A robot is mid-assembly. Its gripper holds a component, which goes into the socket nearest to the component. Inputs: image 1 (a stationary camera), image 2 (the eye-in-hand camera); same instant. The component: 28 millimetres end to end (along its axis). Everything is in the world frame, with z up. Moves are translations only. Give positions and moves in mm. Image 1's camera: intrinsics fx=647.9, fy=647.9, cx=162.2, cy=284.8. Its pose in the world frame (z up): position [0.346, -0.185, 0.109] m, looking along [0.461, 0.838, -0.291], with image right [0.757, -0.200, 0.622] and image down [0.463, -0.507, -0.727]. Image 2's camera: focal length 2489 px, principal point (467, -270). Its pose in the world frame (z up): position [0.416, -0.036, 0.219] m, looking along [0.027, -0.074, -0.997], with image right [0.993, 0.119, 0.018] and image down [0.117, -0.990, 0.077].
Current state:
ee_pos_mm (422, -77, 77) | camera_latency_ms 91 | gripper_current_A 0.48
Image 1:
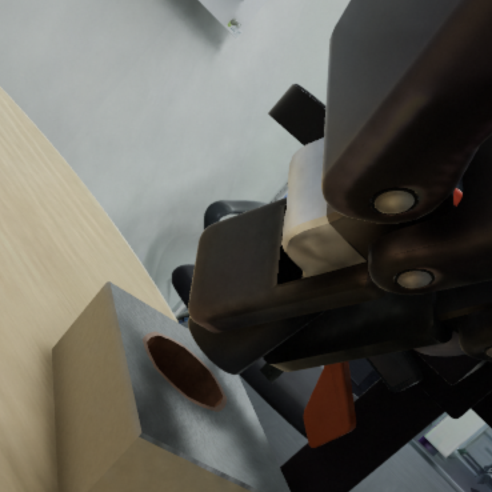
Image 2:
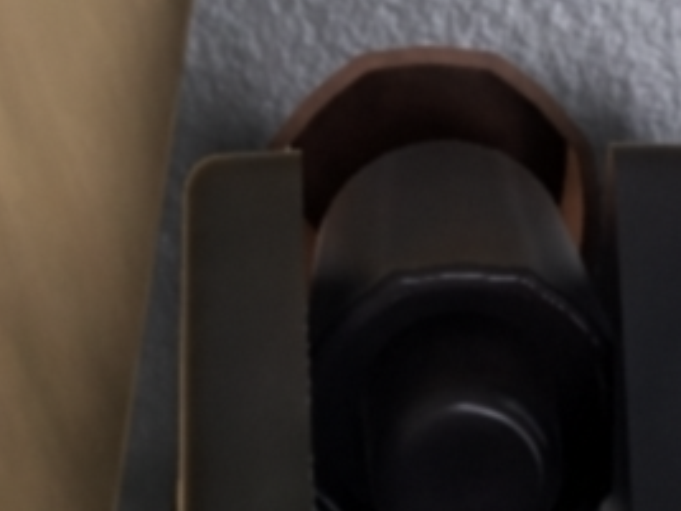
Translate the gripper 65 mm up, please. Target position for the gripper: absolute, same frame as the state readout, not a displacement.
(422, -77, 142)
